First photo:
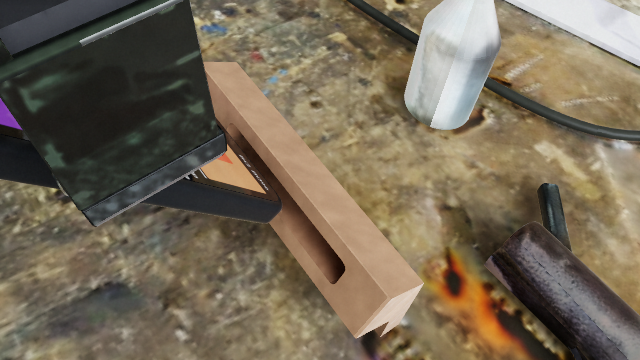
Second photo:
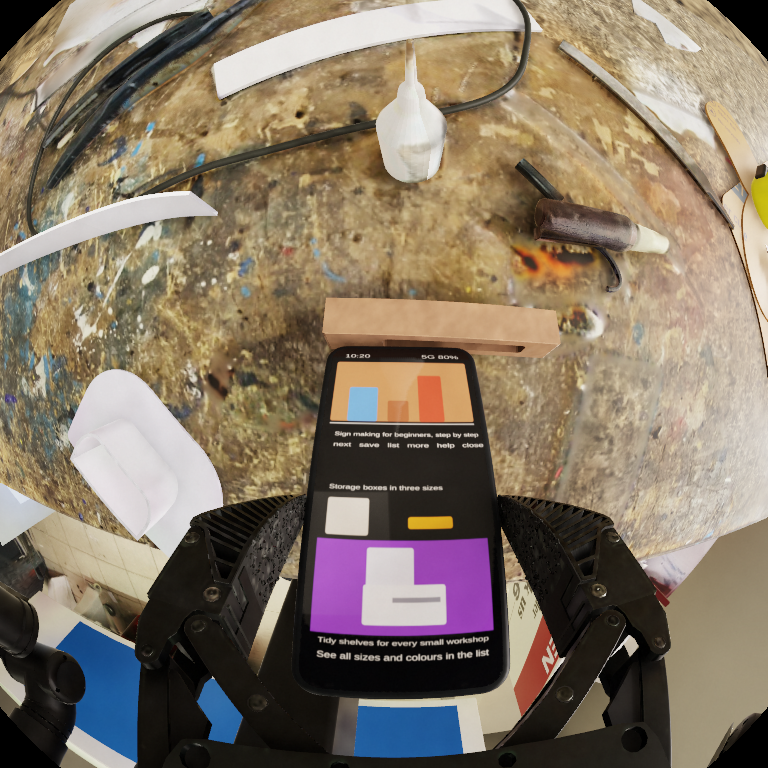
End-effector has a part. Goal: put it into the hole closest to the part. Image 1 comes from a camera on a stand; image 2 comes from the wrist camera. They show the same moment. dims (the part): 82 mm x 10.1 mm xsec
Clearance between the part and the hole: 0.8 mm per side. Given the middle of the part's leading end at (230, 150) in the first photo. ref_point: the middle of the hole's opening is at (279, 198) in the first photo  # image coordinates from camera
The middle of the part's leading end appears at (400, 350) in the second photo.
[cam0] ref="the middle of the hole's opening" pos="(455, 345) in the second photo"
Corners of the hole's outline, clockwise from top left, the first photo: (231, 120), (347, 267), (333, 286), (221, 140)
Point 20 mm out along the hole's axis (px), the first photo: (240, 206)
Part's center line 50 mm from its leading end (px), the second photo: (402, 426)
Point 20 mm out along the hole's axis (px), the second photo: (456, 379)
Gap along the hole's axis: 3.7 mm
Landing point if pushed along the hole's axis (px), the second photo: (401, 344)
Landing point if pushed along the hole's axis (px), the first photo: (236, 149)
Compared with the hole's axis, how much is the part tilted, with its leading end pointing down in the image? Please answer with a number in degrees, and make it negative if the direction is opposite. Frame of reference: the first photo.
+14.3
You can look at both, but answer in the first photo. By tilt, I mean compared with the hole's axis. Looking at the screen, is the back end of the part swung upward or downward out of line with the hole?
upward
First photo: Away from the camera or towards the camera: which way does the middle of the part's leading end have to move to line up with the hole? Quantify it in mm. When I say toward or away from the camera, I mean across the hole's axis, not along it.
Towards, 21.5 mm
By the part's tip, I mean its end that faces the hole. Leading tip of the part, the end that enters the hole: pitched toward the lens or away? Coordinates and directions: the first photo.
Away
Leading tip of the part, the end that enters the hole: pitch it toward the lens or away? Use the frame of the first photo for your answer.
Toward the lens
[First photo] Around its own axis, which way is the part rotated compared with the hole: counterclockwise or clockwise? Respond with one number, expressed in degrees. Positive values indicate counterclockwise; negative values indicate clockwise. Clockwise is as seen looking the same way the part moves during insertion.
+0.4
